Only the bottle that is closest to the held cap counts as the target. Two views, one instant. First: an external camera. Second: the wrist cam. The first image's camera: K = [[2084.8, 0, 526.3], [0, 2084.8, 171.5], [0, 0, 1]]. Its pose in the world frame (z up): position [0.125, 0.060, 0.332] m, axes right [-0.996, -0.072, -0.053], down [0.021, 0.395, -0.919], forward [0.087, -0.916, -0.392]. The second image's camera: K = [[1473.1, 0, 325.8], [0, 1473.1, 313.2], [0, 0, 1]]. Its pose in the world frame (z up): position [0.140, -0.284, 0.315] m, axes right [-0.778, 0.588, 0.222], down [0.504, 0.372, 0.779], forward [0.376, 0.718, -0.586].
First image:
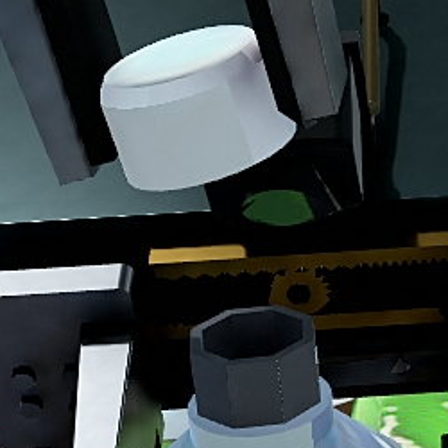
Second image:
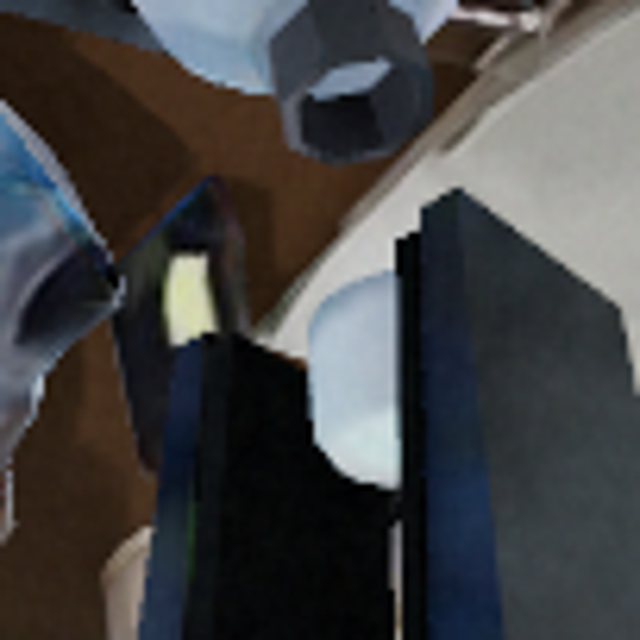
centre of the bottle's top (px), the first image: (251, 334)
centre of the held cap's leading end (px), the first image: (211, 151)
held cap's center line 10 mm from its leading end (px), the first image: (186, 77)
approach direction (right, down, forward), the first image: [0.05, 0.92, 0.39]
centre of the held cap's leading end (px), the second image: (421, 324)
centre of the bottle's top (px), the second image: (361, 111)
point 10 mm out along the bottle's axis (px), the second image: (384, 179)
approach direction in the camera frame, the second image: [-0.22, -0.78, 0.59]
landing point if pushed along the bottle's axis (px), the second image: (356, 128)
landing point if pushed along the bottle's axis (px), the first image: (235, 340)
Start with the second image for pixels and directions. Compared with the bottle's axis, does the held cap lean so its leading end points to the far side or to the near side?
near side
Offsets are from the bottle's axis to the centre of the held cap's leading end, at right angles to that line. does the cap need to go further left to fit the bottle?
no
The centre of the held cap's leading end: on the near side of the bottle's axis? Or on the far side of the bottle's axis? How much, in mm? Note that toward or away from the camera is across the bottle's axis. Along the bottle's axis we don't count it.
far side, 2 mm
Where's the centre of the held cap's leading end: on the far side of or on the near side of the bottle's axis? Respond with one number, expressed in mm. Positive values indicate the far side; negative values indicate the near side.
2
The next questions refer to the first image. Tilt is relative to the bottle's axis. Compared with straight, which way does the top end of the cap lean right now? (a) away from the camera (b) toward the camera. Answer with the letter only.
a
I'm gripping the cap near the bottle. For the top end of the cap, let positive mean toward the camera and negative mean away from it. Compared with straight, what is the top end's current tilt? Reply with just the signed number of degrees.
-2.9
